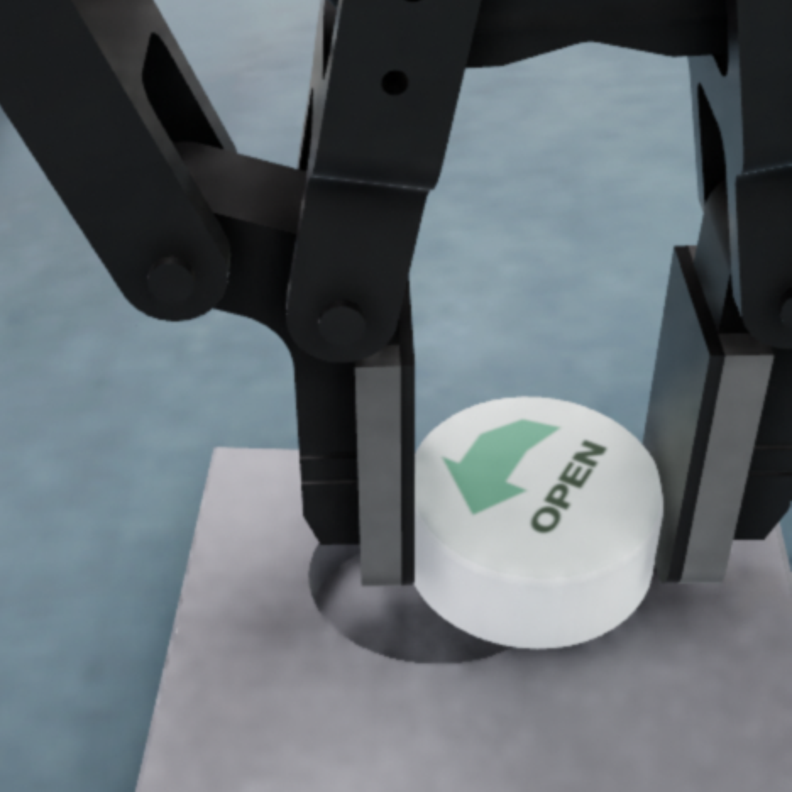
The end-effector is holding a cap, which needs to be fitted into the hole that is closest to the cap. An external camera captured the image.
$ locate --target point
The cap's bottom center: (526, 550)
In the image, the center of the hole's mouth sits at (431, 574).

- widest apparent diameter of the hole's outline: 249 px
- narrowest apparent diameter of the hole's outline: 167 px
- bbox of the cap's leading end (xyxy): [404, 461, 652, 649]
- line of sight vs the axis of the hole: 47°
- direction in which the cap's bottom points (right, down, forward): [0.12, 0.68, 0.72]
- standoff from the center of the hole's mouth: 3.7 mm
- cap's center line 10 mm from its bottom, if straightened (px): (530, 493)
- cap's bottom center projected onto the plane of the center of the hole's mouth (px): (524, 570)
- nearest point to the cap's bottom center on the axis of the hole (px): (431, 554)

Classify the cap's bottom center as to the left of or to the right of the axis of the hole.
right

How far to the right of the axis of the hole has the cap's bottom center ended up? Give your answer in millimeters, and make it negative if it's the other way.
12.3

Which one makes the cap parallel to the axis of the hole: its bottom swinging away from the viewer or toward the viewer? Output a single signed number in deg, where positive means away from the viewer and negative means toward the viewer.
-8

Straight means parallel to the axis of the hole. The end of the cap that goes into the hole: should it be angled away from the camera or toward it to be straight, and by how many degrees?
Toward the camera, 8°
